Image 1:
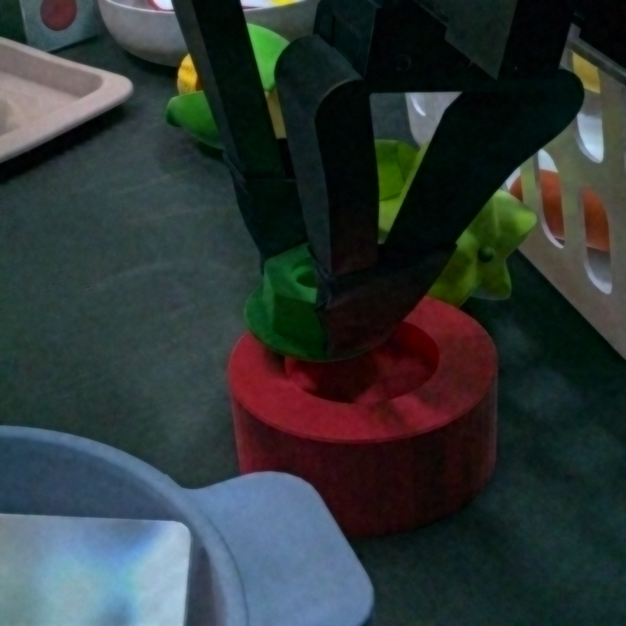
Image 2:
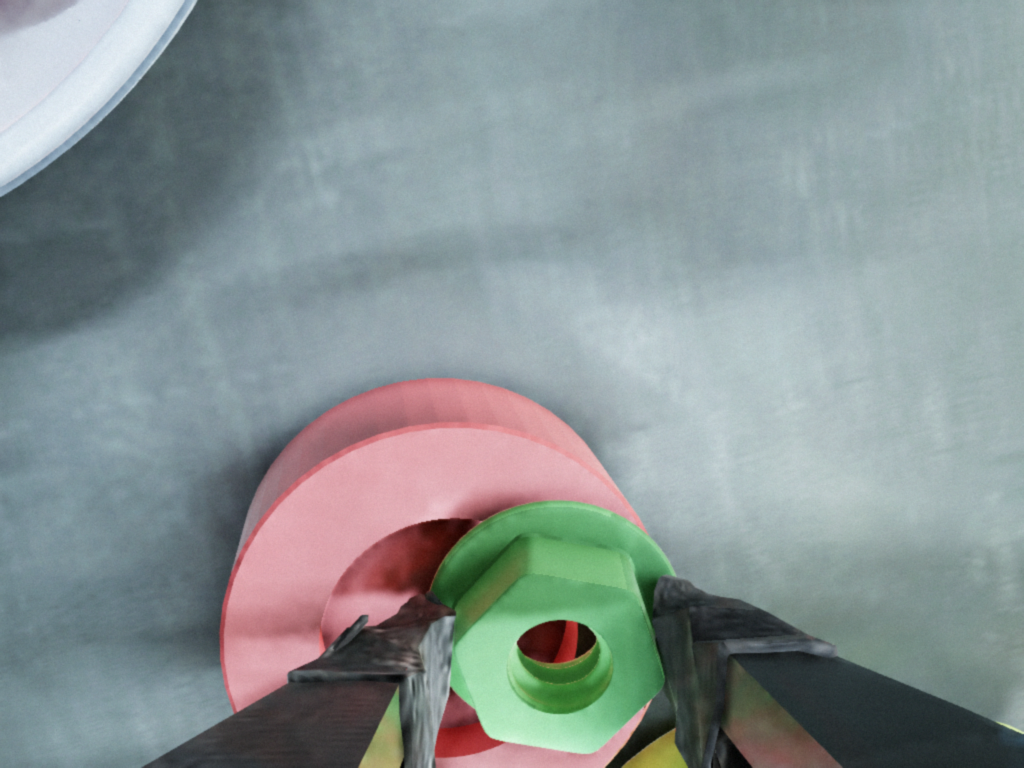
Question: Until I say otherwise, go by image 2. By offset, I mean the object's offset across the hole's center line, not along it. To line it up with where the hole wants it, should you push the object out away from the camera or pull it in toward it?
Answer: Push out

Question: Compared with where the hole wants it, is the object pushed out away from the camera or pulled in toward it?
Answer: Pulled in

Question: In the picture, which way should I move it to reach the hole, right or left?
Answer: left

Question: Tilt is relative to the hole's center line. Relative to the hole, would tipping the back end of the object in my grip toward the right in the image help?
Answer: Yes

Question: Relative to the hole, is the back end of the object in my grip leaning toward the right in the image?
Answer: No

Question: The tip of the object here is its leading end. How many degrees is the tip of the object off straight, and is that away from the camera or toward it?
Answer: 2°, toward the camera

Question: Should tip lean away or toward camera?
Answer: away
